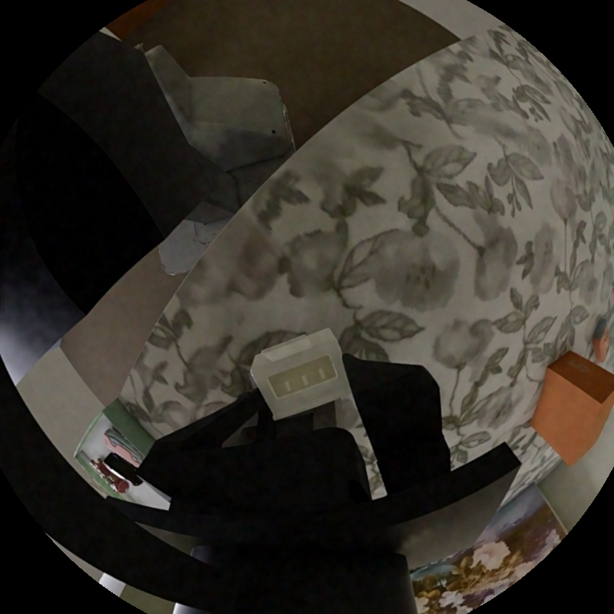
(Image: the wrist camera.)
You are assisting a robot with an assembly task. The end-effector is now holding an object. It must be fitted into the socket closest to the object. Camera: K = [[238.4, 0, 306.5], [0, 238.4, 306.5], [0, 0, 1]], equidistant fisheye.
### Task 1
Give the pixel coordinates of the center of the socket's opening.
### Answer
(272, 435)

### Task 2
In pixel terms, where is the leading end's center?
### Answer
(312, 396)

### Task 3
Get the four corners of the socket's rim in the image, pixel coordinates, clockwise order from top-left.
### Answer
(242, 428), (314, 412), (312, 443), (229, 457)

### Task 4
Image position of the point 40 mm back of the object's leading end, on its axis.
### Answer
(286, 337)

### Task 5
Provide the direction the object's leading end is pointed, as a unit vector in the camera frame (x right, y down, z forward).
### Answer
[0.35, 0.92, 0.19]

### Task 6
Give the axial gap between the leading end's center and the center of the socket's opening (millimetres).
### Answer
12.6 mm

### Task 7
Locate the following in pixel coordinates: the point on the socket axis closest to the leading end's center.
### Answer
(263, 421)

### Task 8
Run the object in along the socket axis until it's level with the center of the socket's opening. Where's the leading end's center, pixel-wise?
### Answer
(319, 412)

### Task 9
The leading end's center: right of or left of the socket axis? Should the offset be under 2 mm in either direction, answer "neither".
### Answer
Right

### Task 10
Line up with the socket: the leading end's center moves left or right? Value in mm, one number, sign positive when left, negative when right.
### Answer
32.5

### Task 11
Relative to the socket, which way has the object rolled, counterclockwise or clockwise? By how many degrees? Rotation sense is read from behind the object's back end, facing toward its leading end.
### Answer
Counterclockwise, 8°

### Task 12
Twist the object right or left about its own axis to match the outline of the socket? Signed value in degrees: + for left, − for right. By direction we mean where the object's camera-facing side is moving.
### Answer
8

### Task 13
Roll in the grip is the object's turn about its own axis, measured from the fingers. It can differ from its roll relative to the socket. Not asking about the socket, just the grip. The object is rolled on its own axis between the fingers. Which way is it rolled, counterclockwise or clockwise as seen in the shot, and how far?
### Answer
Counterclockwise, 8°

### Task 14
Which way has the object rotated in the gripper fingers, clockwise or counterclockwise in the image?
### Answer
Counterclockwise
